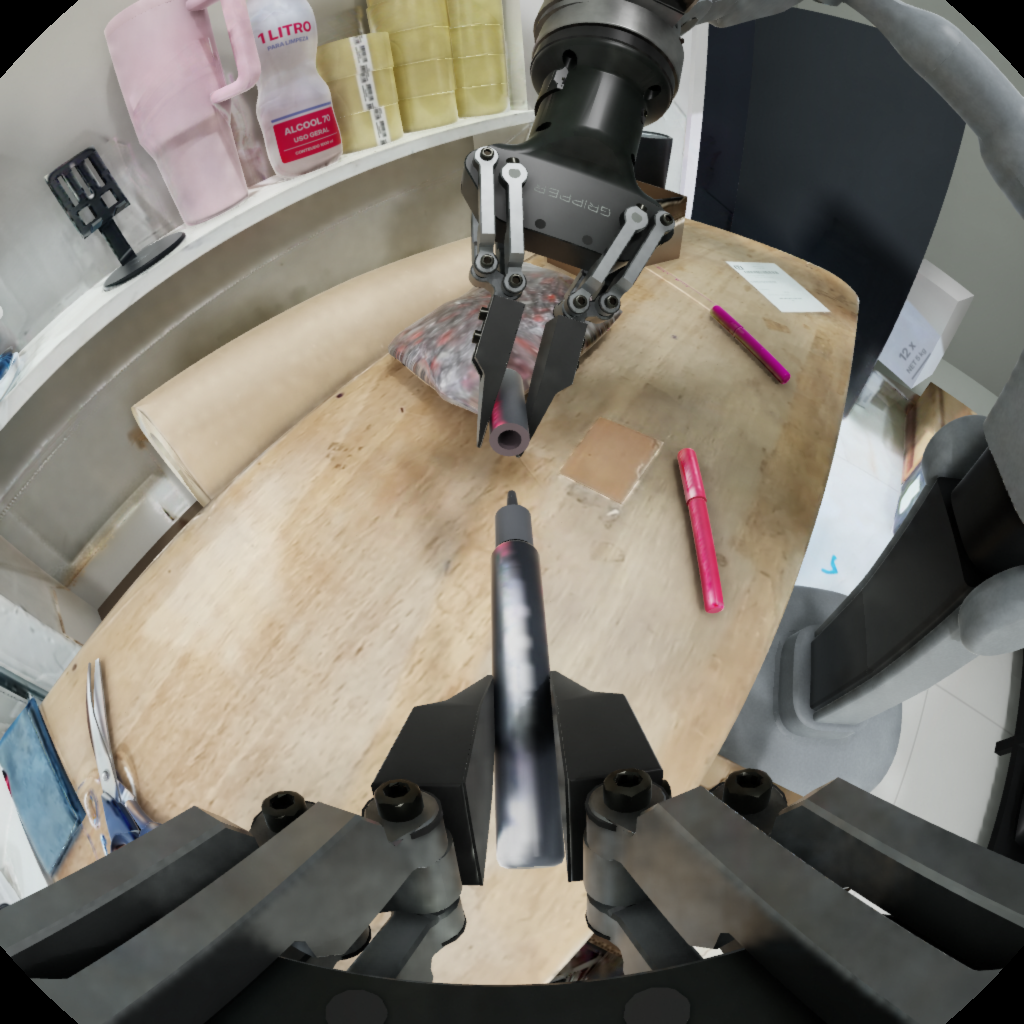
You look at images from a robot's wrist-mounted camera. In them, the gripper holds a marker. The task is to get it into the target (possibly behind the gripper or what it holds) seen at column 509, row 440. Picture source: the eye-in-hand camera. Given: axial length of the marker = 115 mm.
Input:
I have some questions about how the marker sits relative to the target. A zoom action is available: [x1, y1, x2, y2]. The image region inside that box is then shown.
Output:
[410, 390, 590, 570]
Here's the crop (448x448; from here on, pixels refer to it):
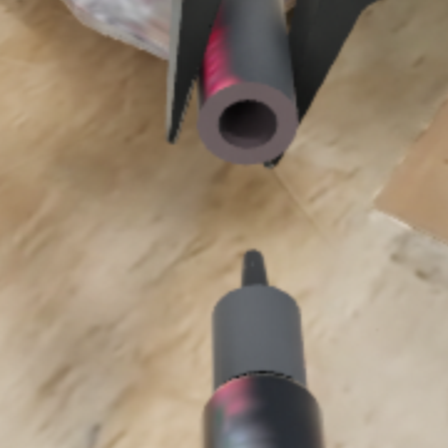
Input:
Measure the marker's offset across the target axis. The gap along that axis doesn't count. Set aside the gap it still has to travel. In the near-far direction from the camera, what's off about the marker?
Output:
It's too far from the camera.
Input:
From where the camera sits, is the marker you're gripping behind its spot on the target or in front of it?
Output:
Behind
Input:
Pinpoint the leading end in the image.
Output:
(252, 255)
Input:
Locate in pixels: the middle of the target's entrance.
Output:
(247, 124)
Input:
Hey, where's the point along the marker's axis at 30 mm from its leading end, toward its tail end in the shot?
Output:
(261, 420)
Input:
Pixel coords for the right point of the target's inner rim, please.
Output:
(277, 122)
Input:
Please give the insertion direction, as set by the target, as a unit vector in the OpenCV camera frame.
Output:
[-0.04, -0.69, 0.72]
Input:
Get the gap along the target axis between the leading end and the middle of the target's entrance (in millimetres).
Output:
25.1 mm
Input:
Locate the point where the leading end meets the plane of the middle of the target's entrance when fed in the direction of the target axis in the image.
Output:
(247, 148)
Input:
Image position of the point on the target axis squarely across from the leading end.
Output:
(253, 230)
